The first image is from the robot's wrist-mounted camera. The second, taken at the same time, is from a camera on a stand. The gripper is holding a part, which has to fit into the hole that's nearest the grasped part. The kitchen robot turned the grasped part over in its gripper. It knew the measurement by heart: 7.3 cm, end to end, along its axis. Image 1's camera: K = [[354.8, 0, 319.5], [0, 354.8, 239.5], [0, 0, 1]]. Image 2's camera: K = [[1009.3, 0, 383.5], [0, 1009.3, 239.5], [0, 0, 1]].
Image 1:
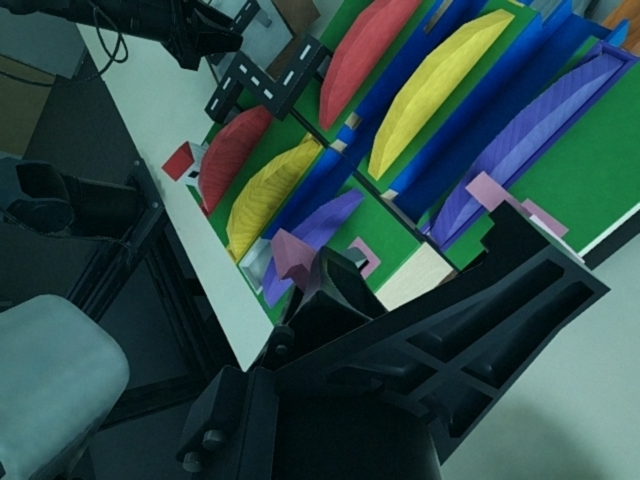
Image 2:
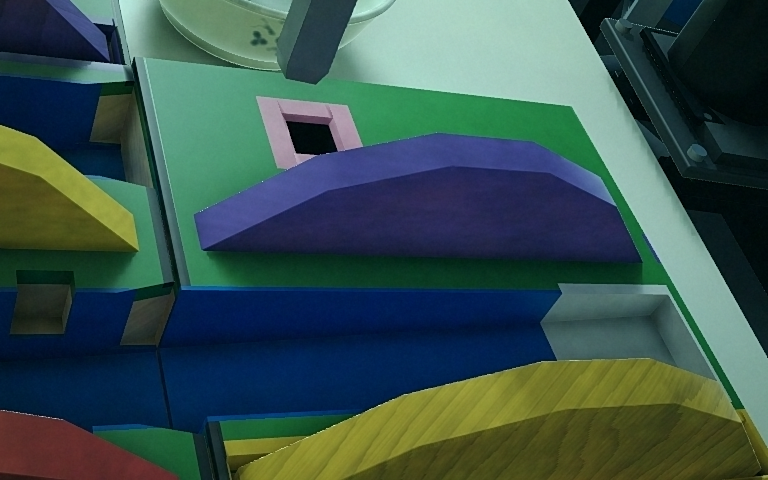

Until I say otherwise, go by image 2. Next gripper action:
Tilt the part's rear end 12° to the near side, pivoting on its leading end. Shift the part 9 mm right. Then push it straight in.

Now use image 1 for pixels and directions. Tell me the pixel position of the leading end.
[359, 256]

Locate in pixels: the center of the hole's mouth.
[357, 261]

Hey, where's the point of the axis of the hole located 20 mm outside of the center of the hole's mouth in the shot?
[341, 260]

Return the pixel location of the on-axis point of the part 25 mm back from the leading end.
[340, 263]

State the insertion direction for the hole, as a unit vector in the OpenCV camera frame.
[0.57, 0.09, 0.81]

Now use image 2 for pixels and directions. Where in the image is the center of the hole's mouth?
[314, 135]

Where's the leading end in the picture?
[296, 74]

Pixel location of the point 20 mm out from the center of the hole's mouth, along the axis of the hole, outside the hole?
[342, 69]

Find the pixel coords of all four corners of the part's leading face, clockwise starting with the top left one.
[274, 61], [308, 68], [318, 87], [283, 80]

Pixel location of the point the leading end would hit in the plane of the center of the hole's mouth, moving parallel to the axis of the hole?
[278, 119]

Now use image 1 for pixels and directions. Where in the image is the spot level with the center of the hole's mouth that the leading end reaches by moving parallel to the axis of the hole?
[369, 257]
